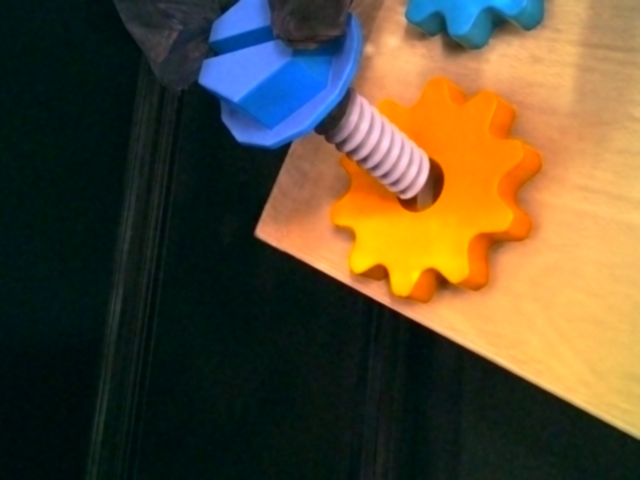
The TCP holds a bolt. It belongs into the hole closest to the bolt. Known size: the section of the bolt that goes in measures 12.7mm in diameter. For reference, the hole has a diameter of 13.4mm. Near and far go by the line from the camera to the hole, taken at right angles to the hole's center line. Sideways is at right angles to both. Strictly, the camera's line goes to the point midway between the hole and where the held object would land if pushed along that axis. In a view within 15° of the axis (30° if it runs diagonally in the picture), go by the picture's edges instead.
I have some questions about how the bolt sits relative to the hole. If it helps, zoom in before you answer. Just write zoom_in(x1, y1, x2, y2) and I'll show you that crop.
zoom_in(250, 50, 510, 310)
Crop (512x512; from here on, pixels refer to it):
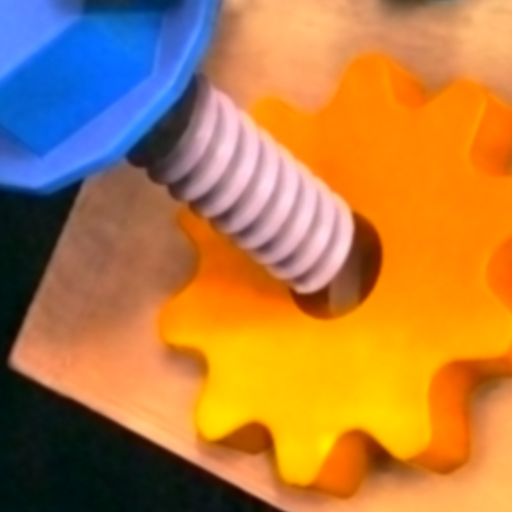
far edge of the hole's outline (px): [294, 246]
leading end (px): [320, 253]
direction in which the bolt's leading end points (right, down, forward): [0.59, 0.39, 0.71]
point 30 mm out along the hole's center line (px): [179, 190]

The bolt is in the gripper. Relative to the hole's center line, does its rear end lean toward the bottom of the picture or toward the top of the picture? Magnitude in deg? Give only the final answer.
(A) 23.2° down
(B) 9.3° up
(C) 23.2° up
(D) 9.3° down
B

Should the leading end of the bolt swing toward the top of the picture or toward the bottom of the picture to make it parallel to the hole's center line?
up
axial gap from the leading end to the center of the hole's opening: 3.7 mm
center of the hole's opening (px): [333, 265]
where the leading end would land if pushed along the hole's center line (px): [337, 262]

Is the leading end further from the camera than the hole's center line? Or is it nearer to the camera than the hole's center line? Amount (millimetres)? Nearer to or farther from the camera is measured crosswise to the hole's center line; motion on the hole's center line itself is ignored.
0.3 mm nearer
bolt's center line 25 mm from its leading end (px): [201, 153]
